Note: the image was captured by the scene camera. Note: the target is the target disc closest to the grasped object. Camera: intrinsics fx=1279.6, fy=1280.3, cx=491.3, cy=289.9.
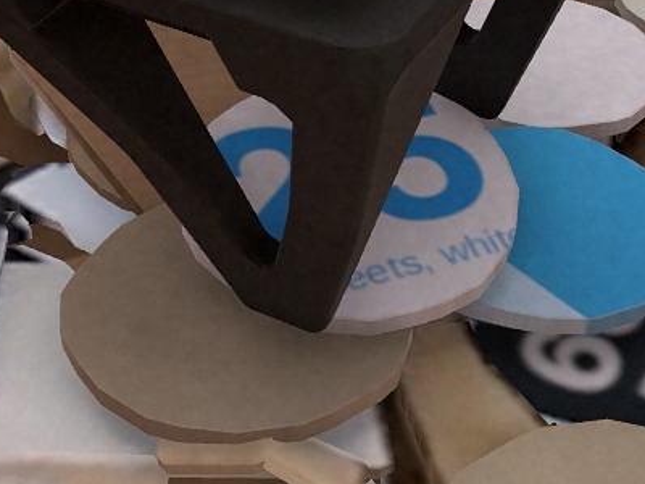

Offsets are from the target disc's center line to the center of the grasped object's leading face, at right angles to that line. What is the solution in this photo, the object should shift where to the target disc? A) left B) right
A
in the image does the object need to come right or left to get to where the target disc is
left
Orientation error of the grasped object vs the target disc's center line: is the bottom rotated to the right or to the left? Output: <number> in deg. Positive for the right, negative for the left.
-1.8
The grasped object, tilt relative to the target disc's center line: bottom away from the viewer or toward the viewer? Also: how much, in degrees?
away, 7.3°
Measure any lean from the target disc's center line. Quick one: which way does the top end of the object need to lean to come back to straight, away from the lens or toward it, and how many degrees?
Away from the lens, 7.3°
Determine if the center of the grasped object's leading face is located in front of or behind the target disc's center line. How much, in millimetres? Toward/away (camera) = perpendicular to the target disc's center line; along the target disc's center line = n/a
behind, 21 mm
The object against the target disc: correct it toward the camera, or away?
toward the camera
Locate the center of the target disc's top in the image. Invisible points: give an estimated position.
(243, 300)
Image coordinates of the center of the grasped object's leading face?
(355, 200)
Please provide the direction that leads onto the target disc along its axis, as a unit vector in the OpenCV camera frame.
[-0.11, 0.73, 0.67]
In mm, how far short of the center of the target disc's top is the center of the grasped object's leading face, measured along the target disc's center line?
4 mm
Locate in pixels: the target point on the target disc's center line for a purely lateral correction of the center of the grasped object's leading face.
(242, 281)
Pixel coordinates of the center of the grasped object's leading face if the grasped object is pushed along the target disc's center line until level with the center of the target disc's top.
(354, 218)
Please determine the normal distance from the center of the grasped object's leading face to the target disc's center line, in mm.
28 mm
